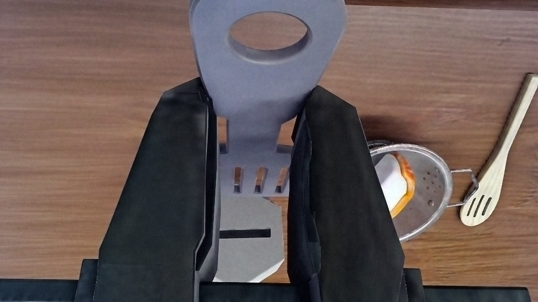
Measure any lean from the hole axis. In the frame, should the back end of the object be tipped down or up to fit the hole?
up

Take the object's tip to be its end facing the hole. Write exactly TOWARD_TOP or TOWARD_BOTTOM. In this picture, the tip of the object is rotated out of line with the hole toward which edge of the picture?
TOWARD_TOP

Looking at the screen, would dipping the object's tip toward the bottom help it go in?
Yes

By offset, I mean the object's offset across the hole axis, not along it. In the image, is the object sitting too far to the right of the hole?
Yes

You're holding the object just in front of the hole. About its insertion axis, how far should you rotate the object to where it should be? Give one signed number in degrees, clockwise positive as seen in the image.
-1.6°

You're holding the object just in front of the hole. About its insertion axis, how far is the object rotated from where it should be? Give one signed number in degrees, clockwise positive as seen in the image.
+1.6°

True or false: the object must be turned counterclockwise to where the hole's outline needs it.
True

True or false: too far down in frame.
True

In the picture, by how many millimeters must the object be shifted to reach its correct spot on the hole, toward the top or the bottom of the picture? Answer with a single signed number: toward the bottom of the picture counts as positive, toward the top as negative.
-14 mm
